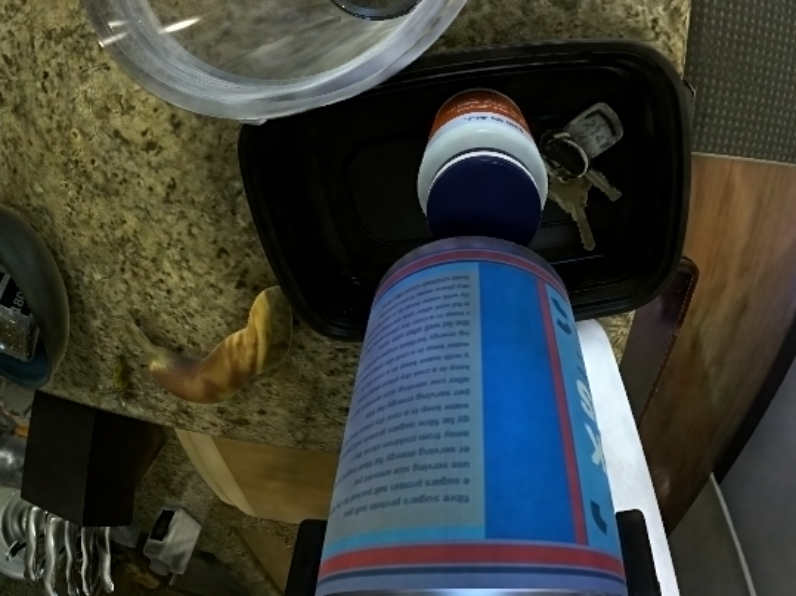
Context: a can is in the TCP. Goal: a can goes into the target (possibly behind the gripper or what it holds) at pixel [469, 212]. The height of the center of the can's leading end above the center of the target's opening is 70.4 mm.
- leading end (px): [471, 314]
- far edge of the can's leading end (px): [469, 376]
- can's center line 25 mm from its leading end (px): [471, 366]
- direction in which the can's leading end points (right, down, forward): [0.02, -0.57, 0.82]
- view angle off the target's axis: 25°
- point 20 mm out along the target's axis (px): [468, 231]
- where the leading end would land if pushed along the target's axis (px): [471, 228]
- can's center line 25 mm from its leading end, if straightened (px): [470, 360]
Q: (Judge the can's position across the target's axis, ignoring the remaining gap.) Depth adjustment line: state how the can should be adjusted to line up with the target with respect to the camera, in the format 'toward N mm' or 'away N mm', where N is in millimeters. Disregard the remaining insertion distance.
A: toward 9 mm
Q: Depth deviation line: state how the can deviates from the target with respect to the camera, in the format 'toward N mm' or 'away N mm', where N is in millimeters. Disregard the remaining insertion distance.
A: away 9 mm
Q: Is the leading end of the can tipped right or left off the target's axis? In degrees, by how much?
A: 1° left
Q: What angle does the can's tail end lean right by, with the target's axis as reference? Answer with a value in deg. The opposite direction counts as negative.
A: +1
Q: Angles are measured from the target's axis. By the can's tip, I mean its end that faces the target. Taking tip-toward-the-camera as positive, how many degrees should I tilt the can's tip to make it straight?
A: -6 degrees
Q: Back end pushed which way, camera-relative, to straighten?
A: Toward the camera.
